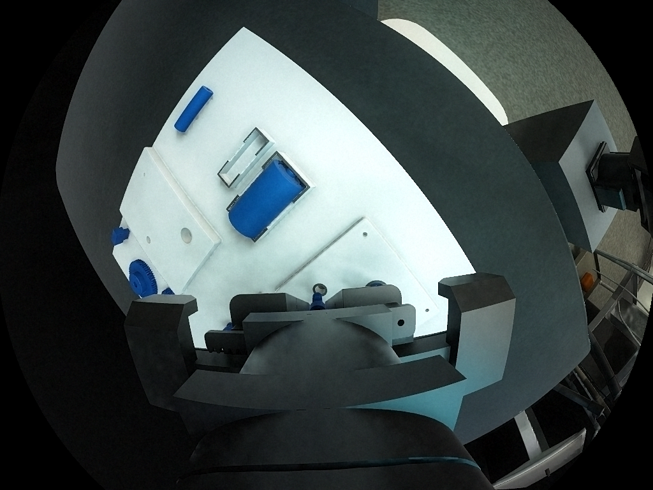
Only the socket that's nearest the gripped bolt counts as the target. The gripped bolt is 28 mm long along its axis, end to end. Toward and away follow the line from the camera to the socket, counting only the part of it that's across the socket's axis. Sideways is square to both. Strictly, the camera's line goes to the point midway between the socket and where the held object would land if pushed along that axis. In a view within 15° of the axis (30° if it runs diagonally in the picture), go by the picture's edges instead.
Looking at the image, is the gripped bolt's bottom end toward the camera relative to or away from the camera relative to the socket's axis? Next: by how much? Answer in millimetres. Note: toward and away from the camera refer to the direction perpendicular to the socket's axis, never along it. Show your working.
Leading end at [317, 296], socket at [319, 290]
Gap along the axis ≈ 7.3 mm
Pushed straight in, it lands at [319, 292]
Its miss has a component of 2.7 px away from the camera
Scale that way ≈ 0.97 px/mm
Offset = 2.7 / 0.97 = 2.8 mm
So: Away, 2.8 mm
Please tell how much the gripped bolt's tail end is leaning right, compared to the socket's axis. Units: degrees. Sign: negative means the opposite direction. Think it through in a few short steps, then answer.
Leading end at [317, 296]
20 mm back along its center line: [317, 307]
If it were straight, that would be at [311, 309]
The difference has a component of 4.6 px right
At about 1.29 px/mm, that's 4.6 / 1.29 = 3.6 mm
Its tail end leans asin(3.6 / 20) = 10° that way, so its leading end points left
So: 10
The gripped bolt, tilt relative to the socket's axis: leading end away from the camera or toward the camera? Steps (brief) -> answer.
Leading end at [317, 296]
20 mm back along its center line: [317, 307]
If it were straight, that would be at [311, 309]
The difference has a component of 3.3 px toward the camera
At about 1.05 px/mm, that's 3.3 / 1.05 = 3.1 mm
Its tail end leans asin(3.1 / 20) = 9° that way, so its leading end points away from the camera
So: Away
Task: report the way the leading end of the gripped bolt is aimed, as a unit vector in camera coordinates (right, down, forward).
[-0.05, -0.21, 0.98]
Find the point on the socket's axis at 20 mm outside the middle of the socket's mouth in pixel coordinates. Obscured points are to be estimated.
[314, 301]
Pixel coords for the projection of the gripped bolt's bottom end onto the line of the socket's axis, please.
[318, 294]
